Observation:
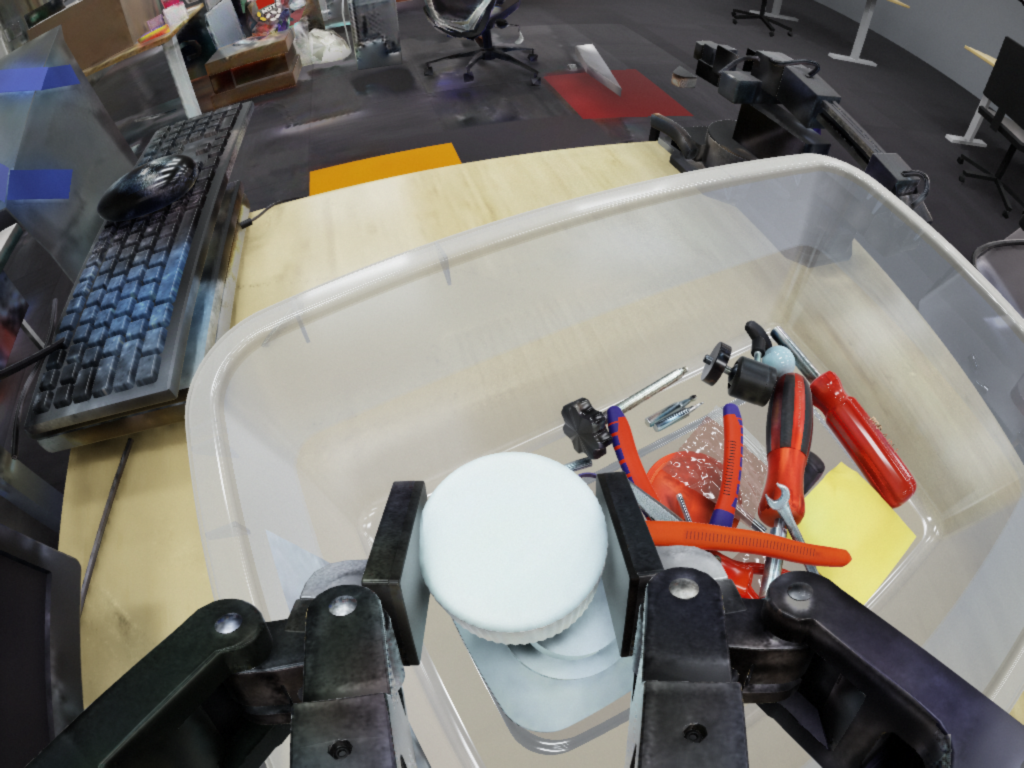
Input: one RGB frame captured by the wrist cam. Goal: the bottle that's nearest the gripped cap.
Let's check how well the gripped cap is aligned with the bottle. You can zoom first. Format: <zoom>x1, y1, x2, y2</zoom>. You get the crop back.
<zoom>300, 350, 700, 750</zoom>
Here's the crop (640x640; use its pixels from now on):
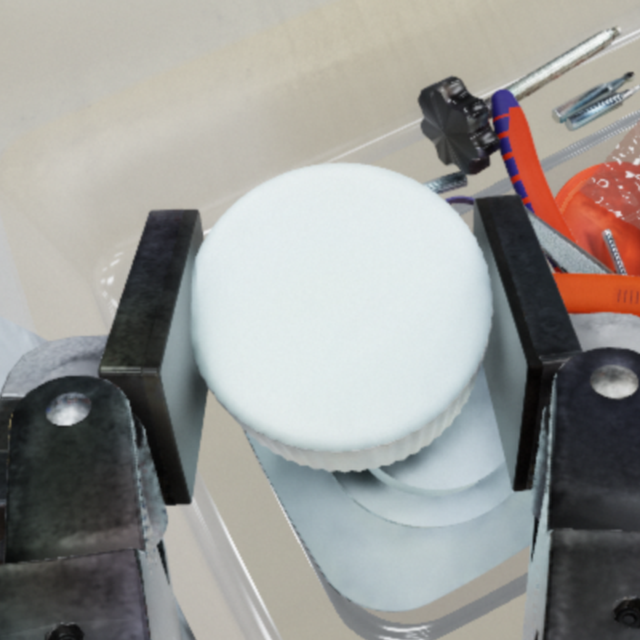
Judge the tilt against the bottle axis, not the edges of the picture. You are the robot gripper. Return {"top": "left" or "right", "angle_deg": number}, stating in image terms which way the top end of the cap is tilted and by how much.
{"top": "left", "angle_deg": 4}
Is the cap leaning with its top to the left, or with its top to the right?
Top to the left
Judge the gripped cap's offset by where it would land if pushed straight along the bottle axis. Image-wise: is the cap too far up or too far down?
Too far up
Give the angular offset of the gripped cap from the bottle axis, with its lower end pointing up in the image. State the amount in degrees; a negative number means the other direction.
1
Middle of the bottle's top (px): [438, 402]
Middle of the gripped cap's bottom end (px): [345, 338]
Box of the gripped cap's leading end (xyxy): [212, 215, 482, 472]
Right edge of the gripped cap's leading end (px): [482, 333]
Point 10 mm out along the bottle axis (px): [446, 388]
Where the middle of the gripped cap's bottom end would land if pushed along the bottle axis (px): [345, 353]
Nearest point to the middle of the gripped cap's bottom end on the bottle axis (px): [444, 391]
